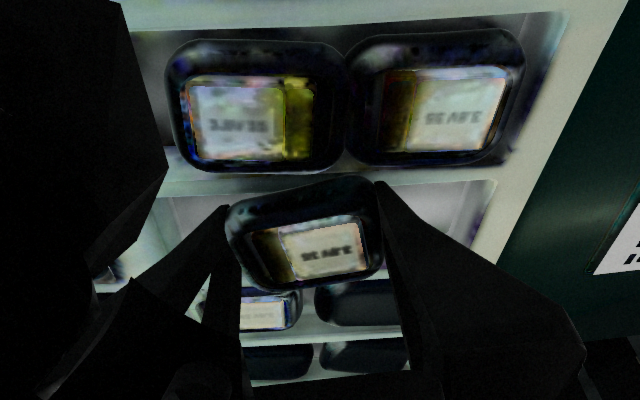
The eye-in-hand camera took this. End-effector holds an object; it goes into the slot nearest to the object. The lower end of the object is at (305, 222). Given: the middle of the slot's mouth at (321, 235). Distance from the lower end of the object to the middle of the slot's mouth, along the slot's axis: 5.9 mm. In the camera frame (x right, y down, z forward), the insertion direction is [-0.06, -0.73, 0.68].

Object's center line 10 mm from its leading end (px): (306, 246)
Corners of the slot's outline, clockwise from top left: (140, 198), (496, 179), (463, 264), (178, 281)
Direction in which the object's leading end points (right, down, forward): [-0.05, -0.71, 0.71]
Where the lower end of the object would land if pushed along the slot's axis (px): (305, 209)
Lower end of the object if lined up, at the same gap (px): (322, 248)
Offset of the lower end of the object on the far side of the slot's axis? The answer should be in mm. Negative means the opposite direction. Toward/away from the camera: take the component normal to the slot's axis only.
-15.1
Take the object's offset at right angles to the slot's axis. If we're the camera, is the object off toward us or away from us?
toward us
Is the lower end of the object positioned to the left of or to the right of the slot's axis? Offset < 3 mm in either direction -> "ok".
Left
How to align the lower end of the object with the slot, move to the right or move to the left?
Right
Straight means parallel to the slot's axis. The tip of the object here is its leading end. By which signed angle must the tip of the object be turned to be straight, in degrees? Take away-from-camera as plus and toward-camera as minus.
-1.9°
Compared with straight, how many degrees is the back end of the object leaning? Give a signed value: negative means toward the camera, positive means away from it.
-1.9°
